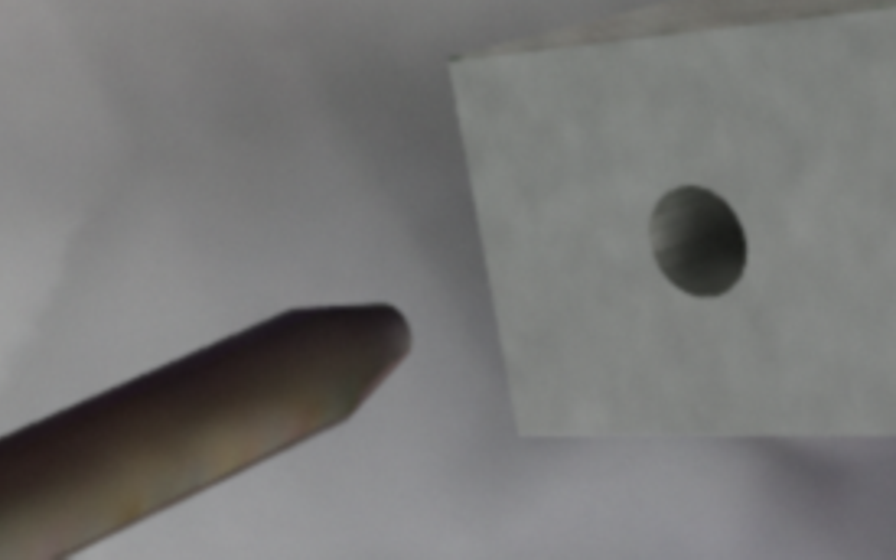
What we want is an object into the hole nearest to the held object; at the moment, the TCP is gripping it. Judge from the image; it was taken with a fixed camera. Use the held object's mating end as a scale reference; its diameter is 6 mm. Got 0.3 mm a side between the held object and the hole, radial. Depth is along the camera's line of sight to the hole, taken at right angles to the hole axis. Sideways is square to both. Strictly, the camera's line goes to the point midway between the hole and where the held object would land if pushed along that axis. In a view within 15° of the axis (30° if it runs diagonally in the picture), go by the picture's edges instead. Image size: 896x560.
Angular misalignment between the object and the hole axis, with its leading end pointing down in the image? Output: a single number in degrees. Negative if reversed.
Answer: -3.6

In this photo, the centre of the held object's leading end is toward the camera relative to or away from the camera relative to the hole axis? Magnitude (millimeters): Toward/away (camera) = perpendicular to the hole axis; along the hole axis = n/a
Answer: Toward, 3.7 mm

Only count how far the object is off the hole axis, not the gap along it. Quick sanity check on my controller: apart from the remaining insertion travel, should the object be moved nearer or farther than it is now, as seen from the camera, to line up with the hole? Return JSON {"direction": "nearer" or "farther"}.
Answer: {"direction": "farther"}

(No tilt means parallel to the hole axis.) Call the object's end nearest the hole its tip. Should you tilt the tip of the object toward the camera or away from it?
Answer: away

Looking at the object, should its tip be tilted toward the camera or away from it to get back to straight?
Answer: away
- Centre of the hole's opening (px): [697, 241]
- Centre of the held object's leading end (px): [389, 332]
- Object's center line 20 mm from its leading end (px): [97, 467]
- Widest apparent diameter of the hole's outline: 115 px
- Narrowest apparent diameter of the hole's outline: 92 px
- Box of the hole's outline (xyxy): [649, 185, 746, 297]
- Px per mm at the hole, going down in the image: 17.4
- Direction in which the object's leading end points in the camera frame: [0.74, -0.18, 0.65]
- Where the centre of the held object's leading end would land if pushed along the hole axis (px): [739, 207]
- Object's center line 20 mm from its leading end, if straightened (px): [111, 431]
